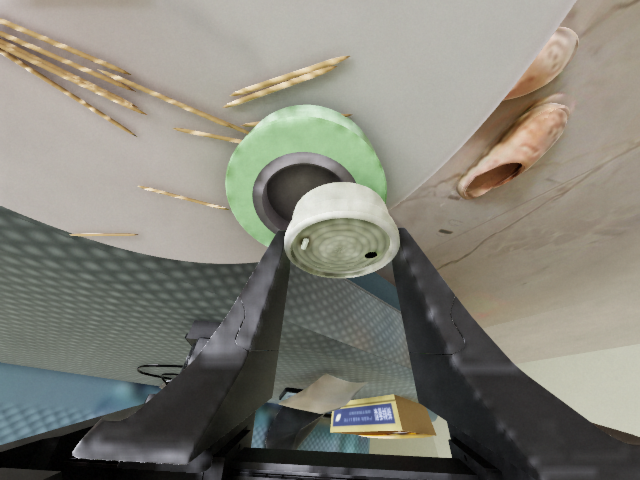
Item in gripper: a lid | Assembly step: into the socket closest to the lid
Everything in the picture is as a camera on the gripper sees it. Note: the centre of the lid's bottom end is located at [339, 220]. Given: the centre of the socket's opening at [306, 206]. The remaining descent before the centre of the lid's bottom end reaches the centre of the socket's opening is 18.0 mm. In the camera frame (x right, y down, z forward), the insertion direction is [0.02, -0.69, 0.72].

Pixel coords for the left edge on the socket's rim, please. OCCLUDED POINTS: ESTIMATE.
[262, 205]
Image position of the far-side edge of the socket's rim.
[307, 238]
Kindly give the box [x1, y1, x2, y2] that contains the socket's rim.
[262, 163, 350, 238]
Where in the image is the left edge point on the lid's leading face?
[293, 219]
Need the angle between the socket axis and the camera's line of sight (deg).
34
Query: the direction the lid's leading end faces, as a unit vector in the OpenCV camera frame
[0.03, -0.79, 0.61]
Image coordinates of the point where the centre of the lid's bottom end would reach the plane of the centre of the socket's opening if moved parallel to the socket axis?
[337, 201]
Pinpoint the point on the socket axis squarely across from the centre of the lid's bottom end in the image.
[304, 226]
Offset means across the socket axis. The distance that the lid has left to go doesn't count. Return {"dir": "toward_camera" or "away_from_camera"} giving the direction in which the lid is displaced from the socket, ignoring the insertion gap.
{"dir": "toward_camera"}
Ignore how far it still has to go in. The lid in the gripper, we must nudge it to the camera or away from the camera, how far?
Away from the camera, 4.3 mm.
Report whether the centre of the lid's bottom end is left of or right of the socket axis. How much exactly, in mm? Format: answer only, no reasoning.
18.0 mm right
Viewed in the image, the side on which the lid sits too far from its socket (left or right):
Right
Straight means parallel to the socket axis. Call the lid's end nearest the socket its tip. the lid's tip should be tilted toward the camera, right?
no
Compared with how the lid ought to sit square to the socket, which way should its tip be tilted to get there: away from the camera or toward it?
Away from the camera
